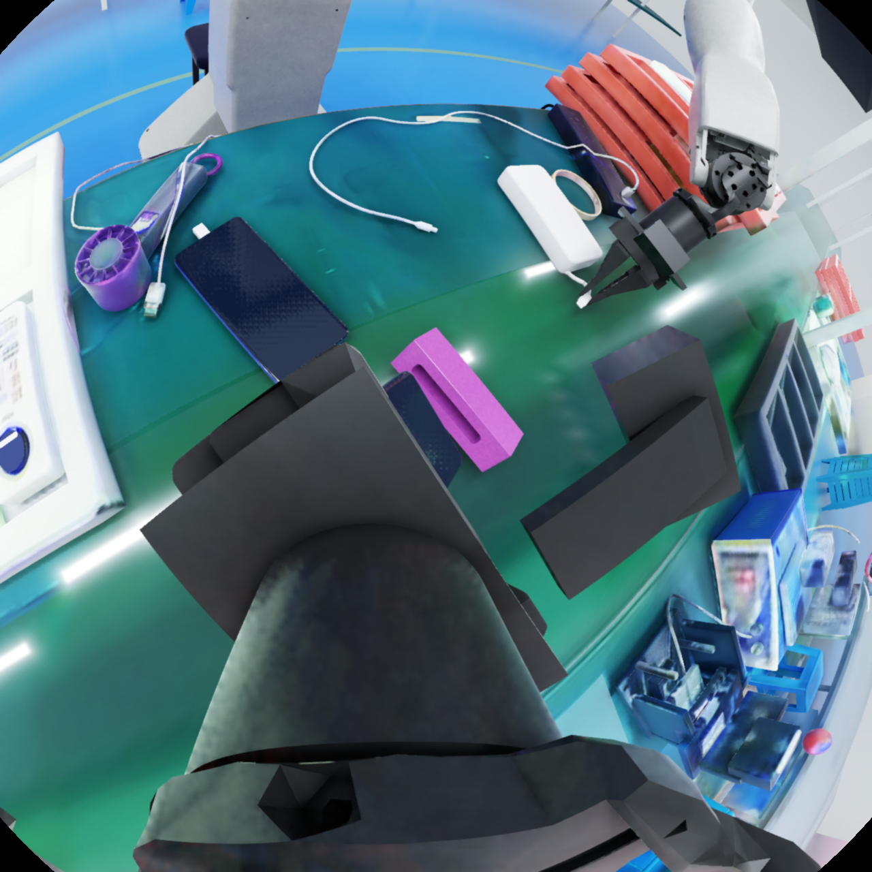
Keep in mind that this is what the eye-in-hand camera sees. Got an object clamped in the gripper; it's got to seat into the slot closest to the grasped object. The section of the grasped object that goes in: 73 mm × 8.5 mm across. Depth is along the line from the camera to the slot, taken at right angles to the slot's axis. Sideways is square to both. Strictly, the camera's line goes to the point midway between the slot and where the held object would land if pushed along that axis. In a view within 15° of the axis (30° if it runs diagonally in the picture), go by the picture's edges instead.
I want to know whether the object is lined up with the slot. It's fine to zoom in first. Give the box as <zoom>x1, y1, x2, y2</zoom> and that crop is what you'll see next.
<zoom>360, 270, 570, 480</zoom>
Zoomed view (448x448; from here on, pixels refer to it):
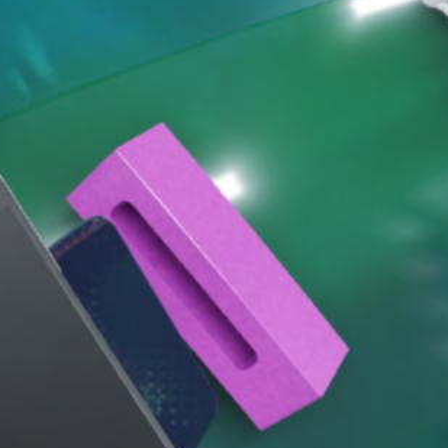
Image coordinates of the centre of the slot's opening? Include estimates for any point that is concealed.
(184, 286)
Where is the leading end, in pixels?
(156, 313)
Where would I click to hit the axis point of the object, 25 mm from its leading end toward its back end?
(126, 348)
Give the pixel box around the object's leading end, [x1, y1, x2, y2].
[90, 214, 221, 406]
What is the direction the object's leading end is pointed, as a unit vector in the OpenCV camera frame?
[0.35, -0.44, 0.83]
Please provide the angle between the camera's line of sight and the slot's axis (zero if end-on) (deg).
36°
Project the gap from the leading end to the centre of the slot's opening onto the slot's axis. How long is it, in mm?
40 mm
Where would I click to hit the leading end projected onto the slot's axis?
(132, 337)
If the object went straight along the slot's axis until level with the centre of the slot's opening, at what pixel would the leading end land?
(208, 263)
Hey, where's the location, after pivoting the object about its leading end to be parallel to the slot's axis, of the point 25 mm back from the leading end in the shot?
(117, 351)
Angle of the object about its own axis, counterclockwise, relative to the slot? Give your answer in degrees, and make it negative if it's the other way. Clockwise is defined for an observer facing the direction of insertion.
-12
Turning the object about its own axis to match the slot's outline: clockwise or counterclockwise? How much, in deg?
Counterclockwise, 12°
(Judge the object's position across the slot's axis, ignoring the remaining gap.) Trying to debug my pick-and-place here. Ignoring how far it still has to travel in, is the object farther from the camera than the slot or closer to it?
Closer
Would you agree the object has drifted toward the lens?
Yes
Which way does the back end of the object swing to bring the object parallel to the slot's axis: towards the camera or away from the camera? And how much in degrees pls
Away, 6°
